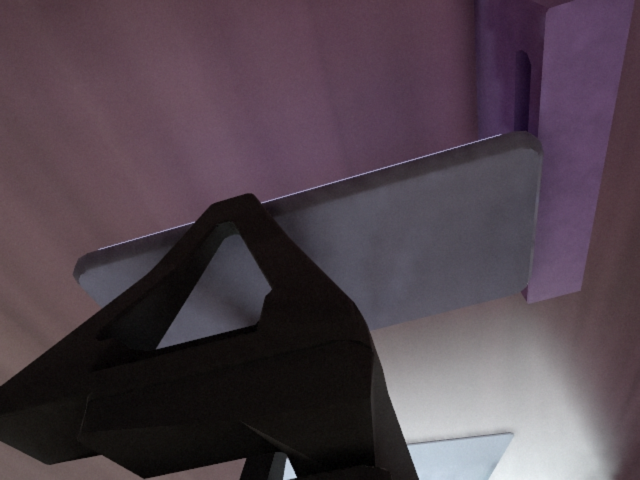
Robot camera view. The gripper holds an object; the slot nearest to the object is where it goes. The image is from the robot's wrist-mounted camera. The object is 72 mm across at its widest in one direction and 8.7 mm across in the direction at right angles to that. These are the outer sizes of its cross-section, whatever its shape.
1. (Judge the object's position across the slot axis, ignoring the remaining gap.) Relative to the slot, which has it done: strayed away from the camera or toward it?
toward
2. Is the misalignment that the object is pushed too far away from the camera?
No
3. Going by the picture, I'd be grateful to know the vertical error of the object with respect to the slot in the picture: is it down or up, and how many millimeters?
Down, 22 mm
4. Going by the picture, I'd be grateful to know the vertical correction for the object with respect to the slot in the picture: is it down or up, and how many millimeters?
Up, 22 mm
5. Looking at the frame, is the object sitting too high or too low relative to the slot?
Too low
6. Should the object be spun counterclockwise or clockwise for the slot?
Counterclockwise
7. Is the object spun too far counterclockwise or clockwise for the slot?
Clockwise
